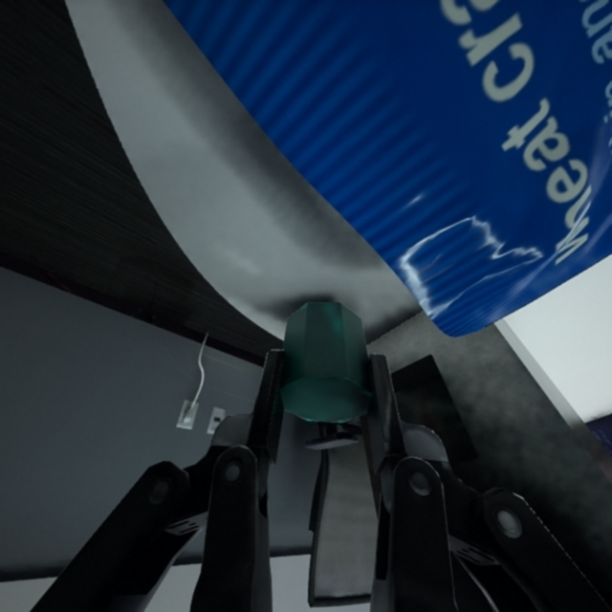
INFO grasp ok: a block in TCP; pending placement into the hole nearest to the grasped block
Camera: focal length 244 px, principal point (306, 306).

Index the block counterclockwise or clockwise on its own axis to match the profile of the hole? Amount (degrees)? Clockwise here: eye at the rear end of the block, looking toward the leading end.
0°
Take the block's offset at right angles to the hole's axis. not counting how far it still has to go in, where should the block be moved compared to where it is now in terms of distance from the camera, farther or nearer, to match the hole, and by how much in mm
nearer, 18.5 mm
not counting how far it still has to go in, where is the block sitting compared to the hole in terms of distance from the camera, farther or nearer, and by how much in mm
farther, 18.5 mm
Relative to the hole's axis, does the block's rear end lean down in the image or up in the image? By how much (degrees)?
7° up
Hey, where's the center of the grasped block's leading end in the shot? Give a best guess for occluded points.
(350, 377)
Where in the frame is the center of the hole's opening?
(410, 413)
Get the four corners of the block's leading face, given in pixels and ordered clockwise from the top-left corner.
(335, 351), (360, 337), (372, 412), (339, 424)
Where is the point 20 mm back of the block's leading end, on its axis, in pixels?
(321, 360)
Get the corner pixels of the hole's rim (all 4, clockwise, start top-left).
(367, 384), (431, 353), (479, 458), (388, 477)
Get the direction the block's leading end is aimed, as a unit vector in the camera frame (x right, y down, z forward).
[0.74, 0.52, 0.43]
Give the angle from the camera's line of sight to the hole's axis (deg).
33
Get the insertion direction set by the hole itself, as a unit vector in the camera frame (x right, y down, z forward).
[0.79, 0.40, 0.46]
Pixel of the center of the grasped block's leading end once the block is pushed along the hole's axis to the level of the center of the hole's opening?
(382, 389)
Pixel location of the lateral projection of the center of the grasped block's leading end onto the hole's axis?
(376, 401)
